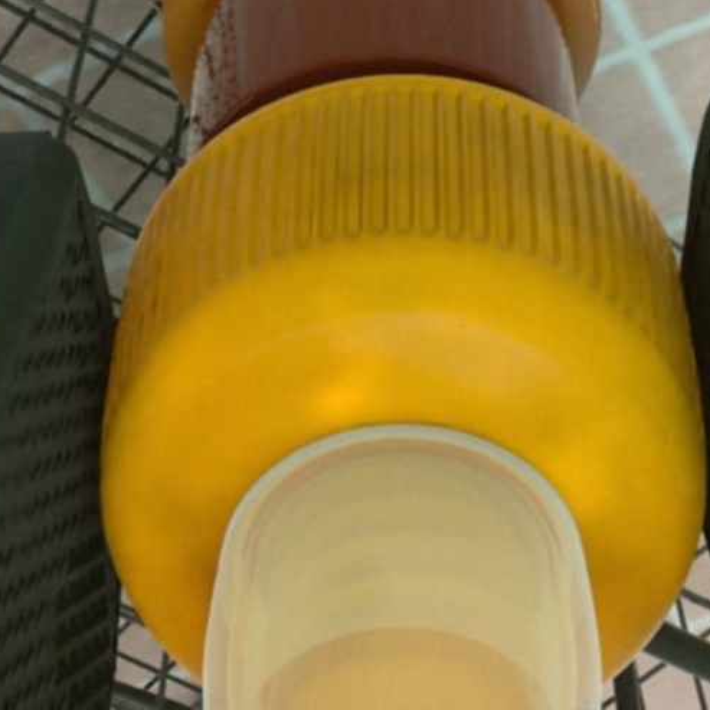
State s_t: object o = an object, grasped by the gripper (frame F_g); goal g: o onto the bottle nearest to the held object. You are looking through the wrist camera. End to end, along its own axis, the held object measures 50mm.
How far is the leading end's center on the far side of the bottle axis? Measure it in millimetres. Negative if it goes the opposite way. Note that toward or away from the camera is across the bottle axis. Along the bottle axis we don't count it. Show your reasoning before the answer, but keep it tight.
Leading end at (402, 326), bottle at (385, 217)
Gap along the axis ≈ 6.5 mm
Pushed straight on, it lands at (398, 250)
Its miss has a component of 33.6 px farther from the camera
Scale that way ≈ 12.08 px/mm
Offset = 33.6 / 12.08 = 2.8 mm
Answer: 2.8
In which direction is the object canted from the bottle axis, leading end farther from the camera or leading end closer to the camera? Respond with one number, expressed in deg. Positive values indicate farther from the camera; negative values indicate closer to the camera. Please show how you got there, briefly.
If it were straight, the object would be seen about 46° from end-on
It's seen about 32° from end-on
Its back end leans 46 - 32 = 14° closer to the camera, so its leading end points farther from the camera
Answer: 14
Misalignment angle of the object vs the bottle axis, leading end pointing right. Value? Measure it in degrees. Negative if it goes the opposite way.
1
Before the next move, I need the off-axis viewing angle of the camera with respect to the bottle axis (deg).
42
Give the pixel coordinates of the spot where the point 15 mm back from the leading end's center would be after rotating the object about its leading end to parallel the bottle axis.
(411, 535)
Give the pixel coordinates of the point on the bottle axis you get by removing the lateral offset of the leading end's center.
(388, 293)
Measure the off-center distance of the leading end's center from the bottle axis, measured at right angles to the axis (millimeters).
2.9
